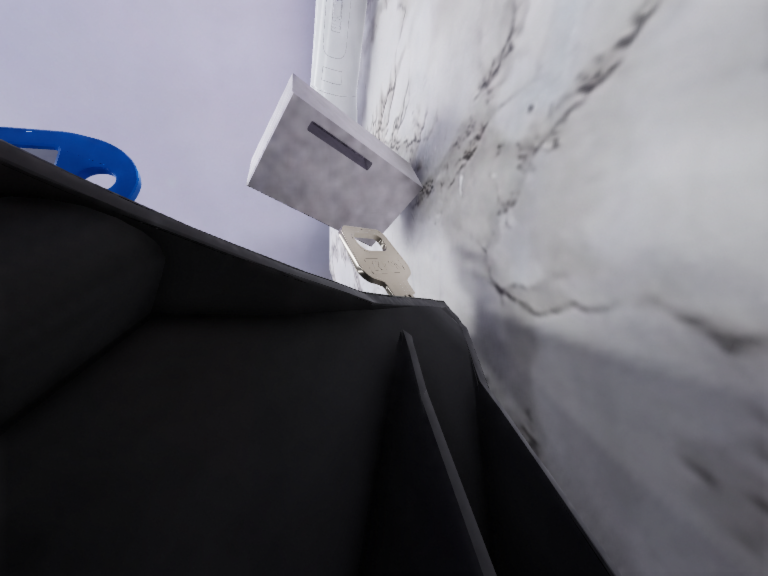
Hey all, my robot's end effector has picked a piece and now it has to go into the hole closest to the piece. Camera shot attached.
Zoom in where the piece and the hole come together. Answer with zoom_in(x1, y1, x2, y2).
zoom_in(240, 70, 480, 310)
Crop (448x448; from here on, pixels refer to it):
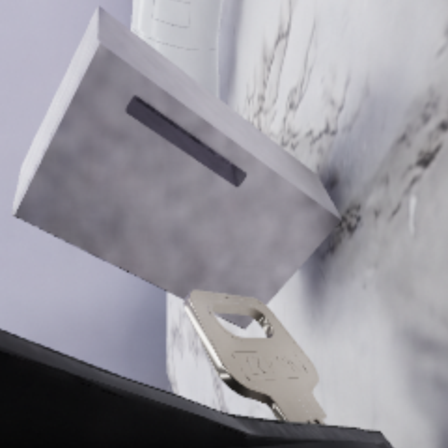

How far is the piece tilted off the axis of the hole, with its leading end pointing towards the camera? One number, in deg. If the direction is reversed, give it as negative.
24

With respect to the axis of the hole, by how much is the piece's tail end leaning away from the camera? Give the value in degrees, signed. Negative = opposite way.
24

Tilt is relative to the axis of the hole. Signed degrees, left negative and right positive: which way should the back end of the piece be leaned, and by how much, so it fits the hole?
-18°

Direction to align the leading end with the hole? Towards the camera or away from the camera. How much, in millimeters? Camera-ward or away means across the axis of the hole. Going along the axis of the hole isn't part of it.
towards, 12 mm

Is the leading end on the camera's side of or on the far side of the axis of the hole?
far side

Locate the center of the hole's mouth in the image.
(190, 144)

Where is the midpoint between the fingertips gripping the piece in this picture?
(333, 432)

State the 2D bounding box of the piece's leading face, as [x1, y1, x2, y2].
[177, 287, 261, 305]

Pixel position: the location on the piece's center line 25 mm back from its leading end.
(302, 415)

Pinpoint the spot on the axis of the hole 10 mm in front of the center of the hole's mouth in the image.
(195, 167)

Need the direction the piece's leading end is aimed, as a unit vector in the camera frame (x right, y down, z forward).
[-0.52, -0.81, 0.26]

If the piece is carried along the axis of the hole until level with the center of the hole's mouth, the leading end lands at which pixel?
(200, 202)
